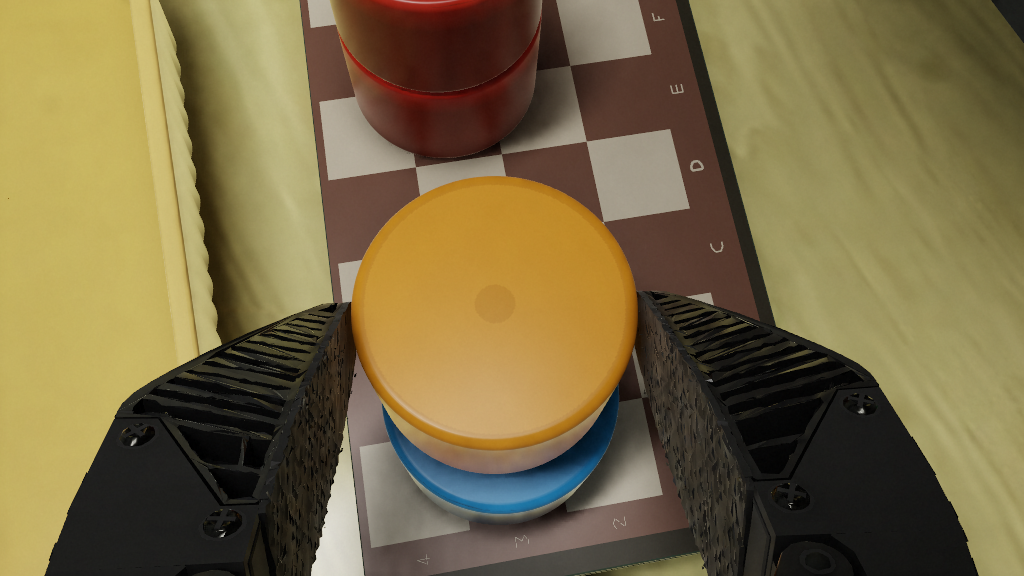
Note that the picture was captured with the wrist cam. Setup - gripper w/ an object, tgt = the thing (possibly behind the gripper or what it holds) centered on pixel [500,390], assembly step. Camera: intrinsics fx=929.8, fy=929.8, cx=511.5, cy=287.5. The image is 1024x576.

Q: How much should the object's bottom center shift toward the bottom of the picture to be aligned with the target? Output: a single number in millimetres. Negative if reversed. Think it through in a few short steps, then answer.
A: Bottom at (494, 353), target at (500, 390)
Gap along the axis ≈ 4.2 mm
Pushed straight on, it lands at (494, 358)
Its miss has a component of 31.9 px toward the top of the picture
Scale that way ≈ 4.29 px/mm
Offset = 31.9 / 4.29 = 7.4 mm
So: 7.4

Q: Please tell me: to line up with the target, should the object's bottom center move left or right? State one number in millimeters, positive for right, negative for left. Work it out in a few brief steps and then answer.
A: Bottom at (494, 353), target at (500, 390)
Gap along the axis ≈ 4.2 mm
Pushed straight on, it lands at (494, 358)
Its miss has a component of 6.7 px left
Scale that way ≈ 4.39 px/mm
Offset = 6.7 / 4.39 = 1.5 mm
So: 1.5

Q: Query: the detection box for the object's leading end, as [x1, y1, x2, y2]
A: [374, 242, 613, 474]

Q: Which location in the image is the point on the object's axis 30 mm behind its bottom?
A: (495, 314)

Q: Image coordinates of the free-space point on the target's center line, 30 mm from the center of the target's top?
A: (502, 357)

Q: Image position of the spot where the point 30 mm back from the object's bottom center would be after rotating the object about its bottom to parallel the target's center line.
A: (495, 314)
